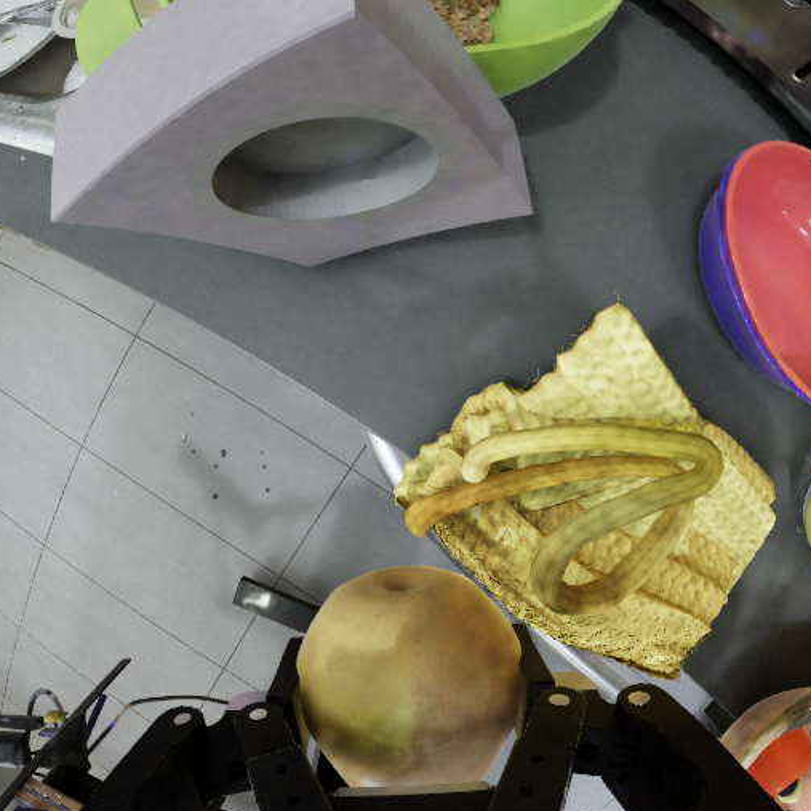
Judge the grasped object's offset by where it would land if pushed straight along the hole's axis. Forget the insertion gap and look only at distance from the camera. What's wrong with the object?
Too close to the camera.

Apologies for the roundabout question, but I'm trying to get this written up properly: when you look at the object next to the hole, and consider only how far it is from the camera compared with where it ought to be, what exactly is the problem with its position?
It's too close to the camera

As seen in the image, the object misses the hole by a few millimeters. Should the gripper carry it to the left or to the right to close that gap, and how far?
To the left, 7 mm

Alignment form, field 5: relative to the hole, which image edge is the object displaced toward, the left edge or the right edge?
Right edge

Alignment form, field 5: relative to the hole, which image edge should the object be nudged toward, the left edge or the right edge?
Left edge

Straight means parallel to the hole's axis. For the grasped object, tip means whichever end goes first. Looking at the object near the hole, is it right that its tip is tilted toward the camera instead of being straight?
Yes
